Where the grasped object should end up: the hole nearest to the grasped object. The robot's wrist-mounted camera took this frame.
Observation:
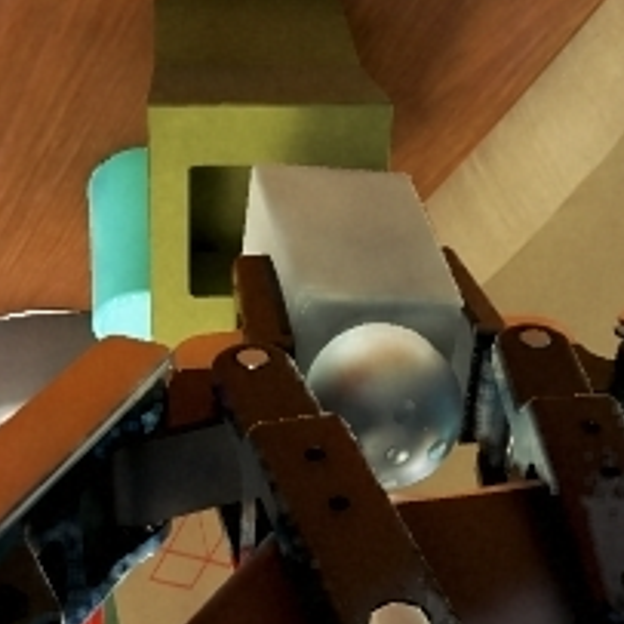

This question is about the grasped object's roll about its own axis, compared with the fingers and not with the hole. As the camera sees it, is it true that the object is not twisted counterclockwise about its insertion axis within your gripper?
Yes
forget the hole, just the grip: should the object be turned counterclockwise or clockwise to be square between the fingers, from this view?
counterclockwise
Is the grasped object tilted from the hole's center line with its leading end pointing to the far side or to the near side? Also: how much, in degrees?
Near side, 1°
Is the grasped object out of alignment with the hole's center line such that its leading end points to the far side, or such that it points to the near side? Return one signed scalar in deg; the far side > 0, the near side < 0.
-1
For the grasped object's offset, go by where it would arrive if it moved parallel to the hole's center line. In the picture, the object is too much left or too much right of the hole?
Too much right
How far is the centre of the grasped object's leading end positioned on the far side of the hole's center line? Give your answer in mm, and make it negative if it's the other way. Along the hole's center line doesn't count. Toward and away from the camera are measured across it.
-6
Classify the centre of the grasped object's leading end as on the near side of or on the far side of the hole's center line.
Near side
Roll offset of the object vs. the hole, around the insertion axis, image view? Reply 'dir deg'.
cw 5
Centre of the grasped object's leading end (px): [321, 241]
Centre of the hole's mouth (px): [259, 233]
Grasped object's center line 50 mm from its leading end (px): [363, 355]
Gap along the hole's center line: 27 mm
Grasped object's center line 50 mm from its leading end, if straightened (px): [359, 353]
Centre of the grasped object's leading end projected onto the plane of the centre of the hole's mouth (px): [307, 199]
